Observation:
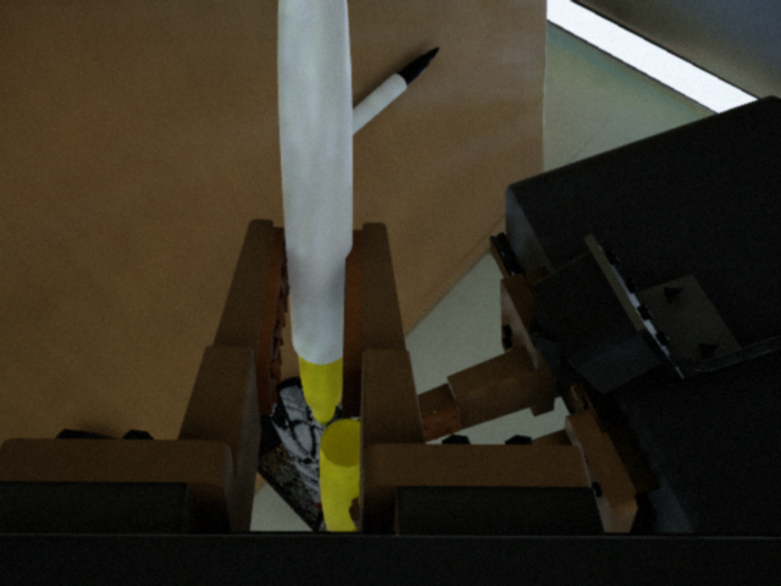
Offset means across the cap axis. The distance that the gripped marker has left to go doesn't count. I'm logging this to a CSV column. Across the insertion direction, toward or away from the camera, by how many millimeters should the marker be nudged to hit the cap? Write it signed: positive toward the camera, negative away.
3
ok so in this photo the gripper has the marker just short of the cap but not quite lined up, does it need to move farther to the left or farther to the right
farther to the right
